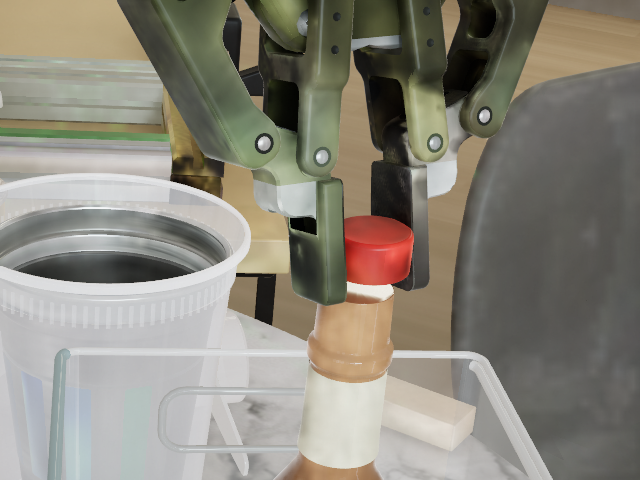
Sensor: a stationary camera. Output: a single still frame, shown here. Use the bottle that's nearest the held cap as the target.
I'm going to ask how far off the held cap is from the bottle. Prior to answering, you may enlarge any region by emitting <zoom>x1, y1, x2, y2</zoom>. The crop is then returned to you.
<zoom>320, 200, 470, 350</zoom>
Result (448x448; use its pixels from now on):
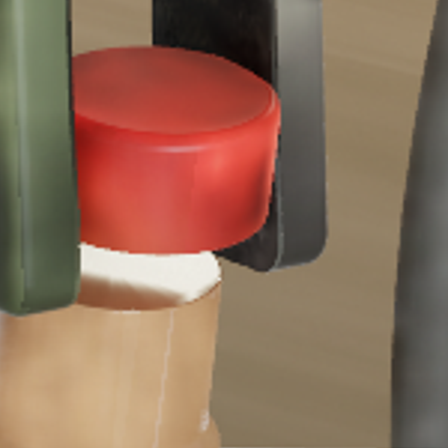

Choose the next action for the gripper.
Swing the held cap's back end 3° right, pivoting on its leading end. Shift the held cap 2.9 mm left. Then guide it straight on.
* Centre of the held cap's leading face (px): (146, 203)
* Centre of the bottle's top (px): (110, 261)
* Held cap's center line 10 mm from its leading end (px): (151, 111)
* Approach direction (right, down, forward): [-0.09, 0.92, 0.39]
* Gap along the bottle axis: 6.4 mm
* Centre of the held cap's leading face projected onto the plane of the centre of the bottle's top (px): (139, 262)
